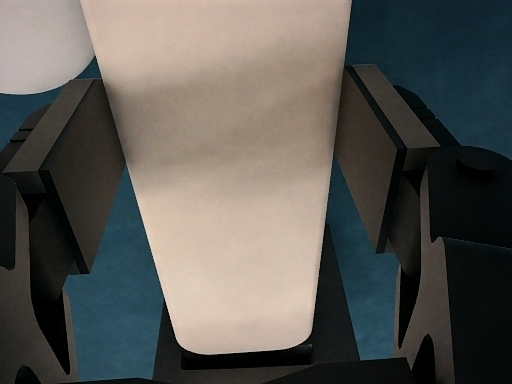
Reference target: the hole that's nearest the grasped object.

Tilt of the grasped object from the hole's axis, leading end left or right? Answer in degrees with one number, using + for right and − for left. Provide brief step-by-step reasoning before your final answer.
Leading end at (245, 346)
50 mm back along its center line: (239, 264)
If it were straight, that would be at (238, 266)
The difference has a component of 1.2 px right
At about 3.2 px/mm, that's 1.2 / 3.2 = 0.4 mm
Its back end leans asin(0.4 / 50) = 0° that way
=> 0

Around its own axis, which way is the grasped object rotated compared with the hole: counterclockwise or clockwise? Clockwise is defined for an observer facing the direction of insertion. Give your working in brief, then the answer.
Across its leading end, its midline runs from (197, 349) to (293, 342)
Matched to the hole, that would run from (197, 348) to (293, 343)
So it's rolled about 2° counterclockwise
=> Counterclockwise

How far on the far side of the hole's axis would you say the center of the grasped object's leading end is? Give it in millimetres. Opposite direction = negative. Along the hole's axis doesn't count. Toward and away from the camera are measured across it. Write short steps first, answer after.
Leading end at (245, 346), hole at (247, 357)
Gap along the axis ≈ 3.2 mm
Pushed straight in, it lands at (245, 350)
Its miss has a component of 7.6 px farther from the camera
Scale that way ≈ 2.41 px/mm
Offset = 7.6 / 2.41 = 3.2 mm
=> 3.2

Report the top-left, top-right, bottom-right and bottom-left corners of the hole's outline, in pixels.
(181, 350), (313, 344), (316, 364), (179, 371)

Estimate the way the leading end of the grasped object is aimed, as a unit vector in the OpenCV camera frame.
[0.02, 0.75, 0.66]
